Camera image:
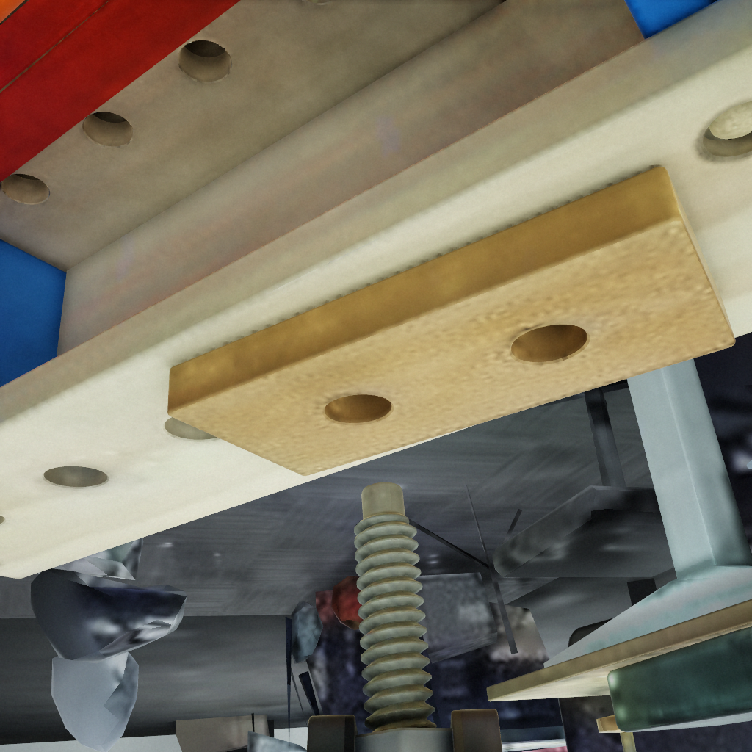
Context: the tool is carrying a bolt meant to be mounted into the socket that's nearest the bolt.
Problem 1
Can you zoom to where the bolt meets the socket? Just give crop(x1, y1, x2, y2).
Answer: crop(170, 370, 550, 750)
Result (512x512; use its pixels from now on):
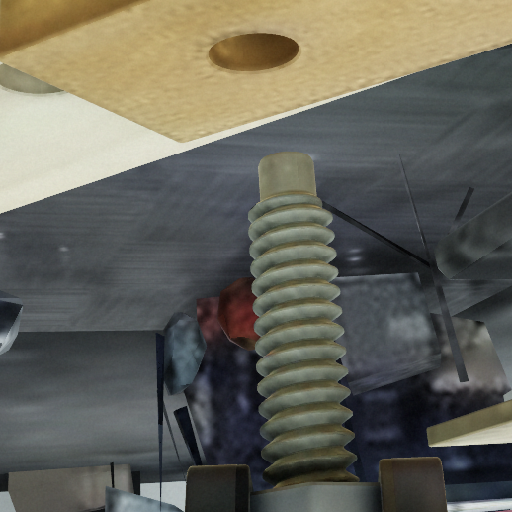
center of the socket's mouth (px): (253, 54)
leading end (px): (285, 160)
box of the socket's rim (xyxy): [208, 34, 299, 73]
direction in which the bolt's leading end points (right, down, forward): [-0.07, -0.85, 0.53]

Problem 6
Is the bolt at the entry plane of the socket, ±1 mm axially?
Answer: no
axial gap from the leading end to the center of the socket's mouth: 13.2 mm
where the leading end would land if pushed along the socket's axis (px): (277, 70)

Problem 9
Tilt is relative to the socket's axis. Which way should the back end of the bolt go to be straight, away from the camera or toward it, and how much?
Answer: Away from the camera, 4 degrees.

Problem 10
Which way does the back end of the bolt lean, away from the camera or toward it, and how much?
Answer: Toward the camera, 4 degrees.

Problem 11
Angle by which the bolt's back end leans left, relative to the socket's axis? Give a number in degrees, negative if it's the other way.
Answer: 0

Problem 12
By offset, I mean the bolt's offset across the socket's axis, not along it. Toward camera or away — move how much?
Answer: 5.9 mm toward the camera.

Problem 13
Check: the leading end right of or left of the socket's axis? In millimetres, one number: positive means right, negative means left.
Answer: 3.1

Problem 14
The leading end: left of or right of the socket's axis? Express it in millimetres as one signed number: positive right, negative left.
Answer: 3.1
